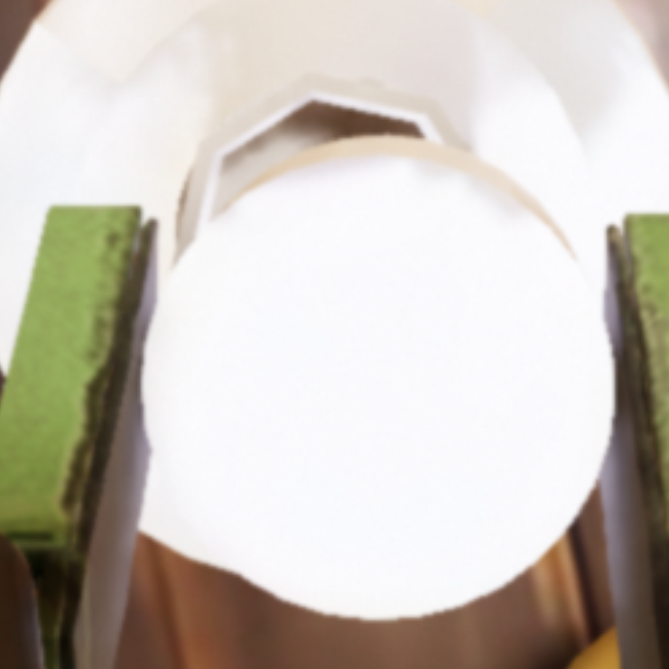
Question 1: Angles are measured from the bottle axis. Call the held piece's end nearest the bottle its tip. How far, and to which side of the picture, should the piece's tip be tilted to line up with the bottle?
3° to the left
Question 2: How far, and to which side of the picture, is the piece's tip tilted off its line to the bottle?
3° to the right
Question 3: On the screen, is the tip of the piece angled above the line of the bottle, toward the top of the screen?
Yes
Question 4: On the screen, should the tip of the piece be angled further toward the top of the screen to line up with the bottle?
No
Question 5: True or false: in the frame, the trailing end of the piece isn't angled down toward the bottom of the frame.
False
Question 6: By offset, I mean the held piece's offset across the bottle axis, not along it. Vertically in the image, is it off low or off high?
Low
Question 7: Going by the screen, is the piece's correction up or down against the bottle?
The correction is up on the screen.
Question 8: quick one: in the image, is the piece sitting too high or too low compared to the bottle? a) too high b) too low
b
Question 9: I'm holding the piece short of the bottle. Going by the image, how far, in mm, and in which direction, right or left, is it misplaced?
4 mm, right
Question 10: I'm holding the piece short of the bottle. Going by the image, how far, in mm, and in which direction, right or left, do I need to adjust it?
4 mm, left
